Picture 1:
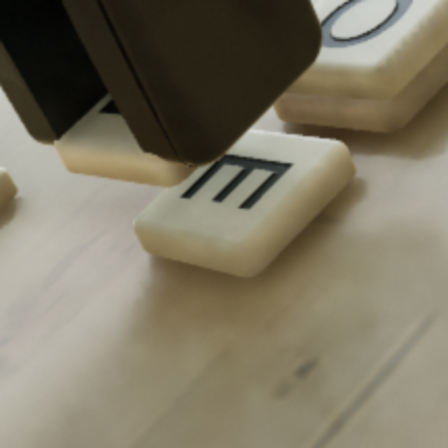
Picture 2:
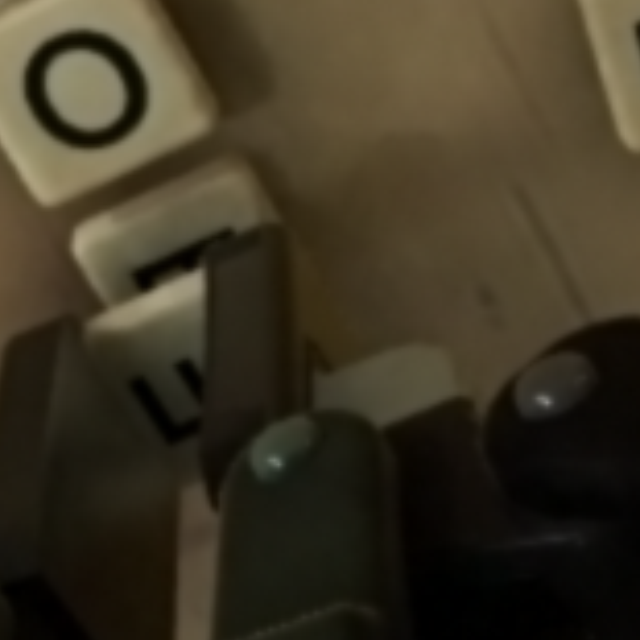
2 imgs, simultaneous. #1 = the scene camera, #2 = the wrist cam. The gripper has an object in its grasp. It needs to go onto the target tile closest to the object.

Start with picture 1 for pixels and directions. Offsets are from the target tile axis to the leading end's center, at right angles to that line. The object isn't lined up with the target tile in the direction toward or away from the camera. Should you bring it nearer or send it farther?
Farther
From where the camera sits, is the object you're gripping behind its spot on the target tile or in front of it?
In front
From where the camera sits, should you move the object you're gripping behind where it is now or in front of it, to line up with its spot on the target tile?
Behind
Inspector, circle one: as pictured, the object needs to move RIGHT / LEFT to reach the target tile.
Right
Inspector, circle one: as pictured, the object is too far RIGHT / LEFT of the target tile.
Left
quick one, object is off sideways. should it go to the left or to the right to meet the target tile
to the right
